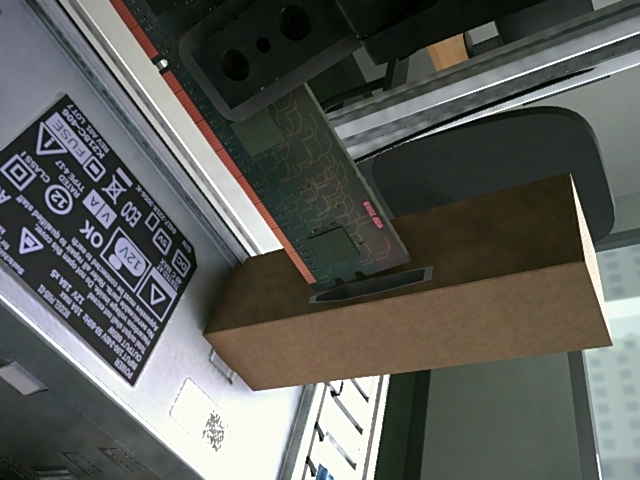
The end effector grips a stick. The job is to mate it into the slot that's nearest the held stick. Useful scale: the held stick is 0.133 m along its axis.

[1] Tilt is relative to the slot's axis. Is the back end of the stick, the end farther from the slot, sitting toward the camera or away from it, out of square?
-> Away from it
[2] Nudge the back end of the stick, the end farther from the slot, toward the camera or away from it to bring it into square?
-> Toward the camera
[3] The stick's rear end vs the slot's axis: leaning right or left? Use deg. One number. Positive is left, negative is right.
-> 0.8
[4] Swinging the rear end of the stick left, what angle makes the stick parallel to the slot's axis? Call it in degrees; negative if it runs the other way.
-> -0.8
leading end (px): [360, 276]
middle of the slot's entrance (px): [367, 287]
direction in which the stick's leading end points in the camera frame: [0.52, 0.78, 0.36]
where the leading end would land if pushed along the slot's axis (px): [367, 286]
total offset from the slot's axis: 0.2 mm
